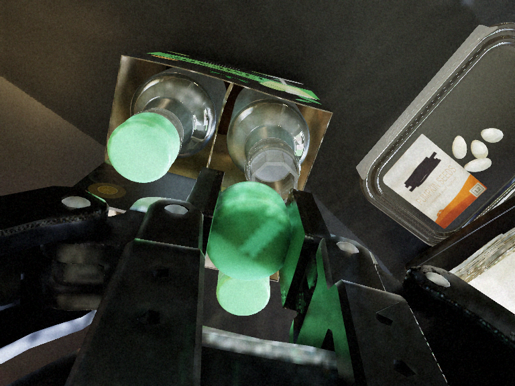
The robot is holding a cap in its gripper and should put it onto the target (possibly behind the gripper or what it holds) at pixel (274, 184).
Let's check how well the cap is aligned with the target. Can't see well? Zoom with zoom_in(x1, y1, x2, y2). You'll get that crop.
zoom_in(150, 90, 340, 280)
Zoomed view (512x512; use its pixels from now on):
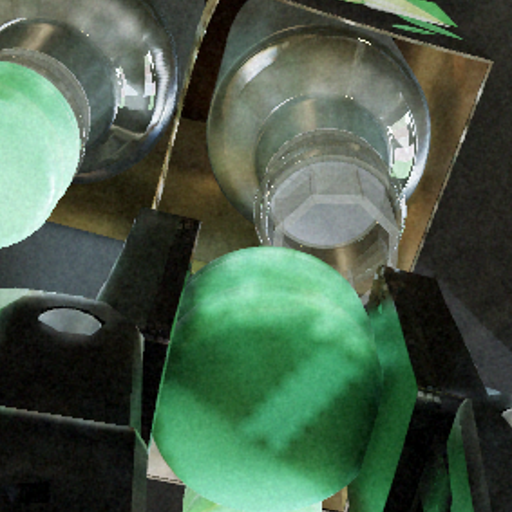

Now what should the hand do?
Swing the cap's rear end 4.0° further from the camera, pivoting on its leading end. Move the cap 10 mm to the right and 3 mm further from the camera. Then push it straight on.

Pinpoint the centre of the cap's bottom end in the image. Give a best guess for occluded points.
[267, 344]

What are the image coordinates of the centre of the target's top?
[335, 254]

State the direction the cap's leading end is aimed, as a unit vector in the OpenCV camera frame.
[-0.02, -0.33, 0.94]

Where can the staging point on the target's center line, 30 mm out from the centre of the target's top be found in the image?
[348, 343]

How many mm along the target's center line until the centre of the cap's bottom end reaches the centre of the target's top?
34 mm

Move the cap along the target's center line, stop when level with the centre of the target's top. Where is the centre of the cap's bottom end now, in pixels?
[269, 241]

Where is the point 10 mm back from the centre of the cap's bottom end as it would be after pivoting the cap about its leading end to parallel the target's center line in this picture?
[266, 384]

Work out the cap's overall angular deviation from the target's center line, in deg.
4.1
